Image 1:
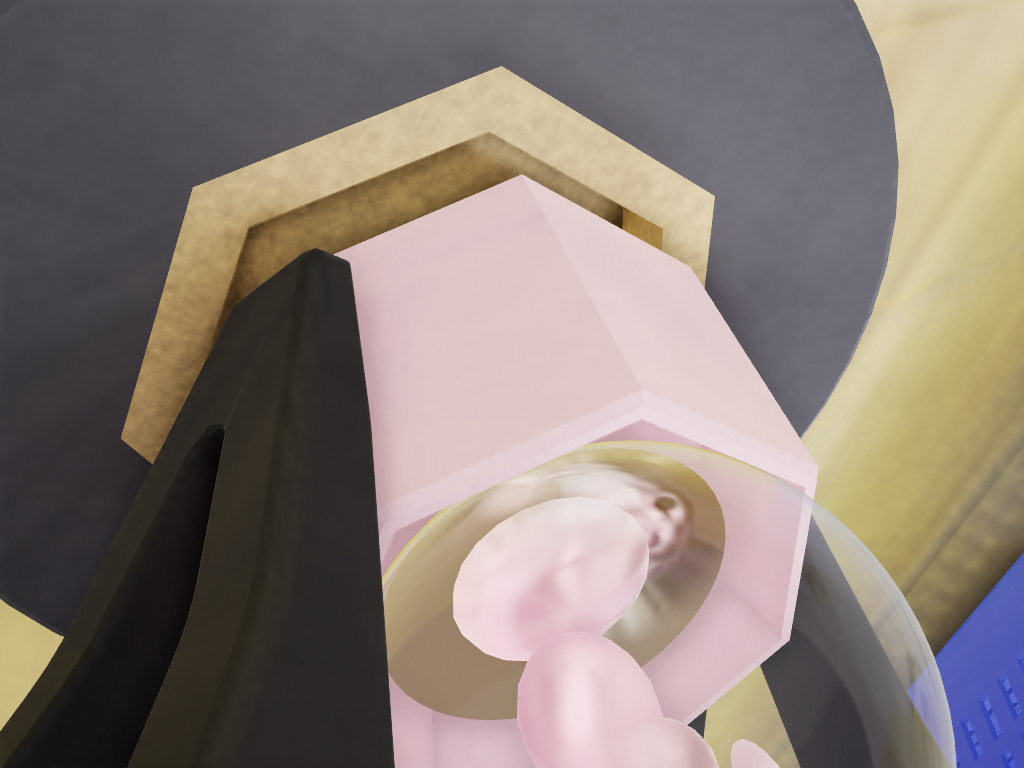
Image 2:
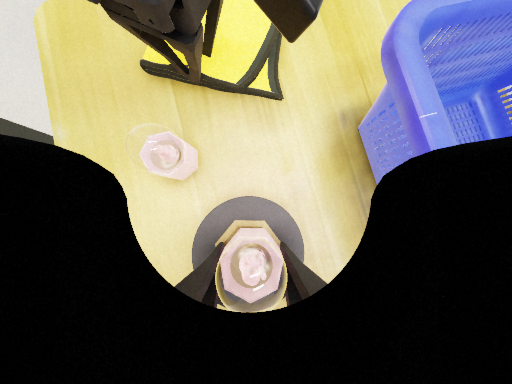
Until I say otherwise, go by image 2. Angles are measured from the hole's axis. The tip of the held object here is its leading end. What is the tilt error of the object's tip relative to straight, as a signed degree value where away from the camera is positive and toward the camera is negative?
+3.7°
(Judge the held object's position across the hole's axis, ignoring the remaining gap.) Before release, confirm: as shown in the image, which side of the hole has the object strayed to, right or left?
Right
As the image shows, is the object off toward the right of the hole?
Yes
